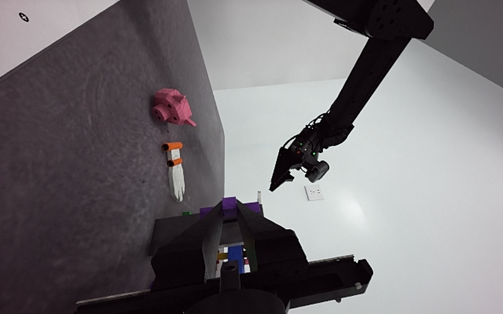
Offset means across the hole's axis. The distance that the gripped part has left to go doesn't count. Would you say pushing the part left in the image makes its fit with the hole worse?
No
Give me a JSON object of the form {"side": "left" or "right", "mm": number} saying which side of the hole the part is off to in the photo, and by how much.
{"side": "right", "mm": 7.7}
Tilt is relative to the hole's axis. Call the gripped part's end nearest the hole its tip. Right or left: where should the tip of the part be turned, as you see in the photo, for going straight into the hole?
right
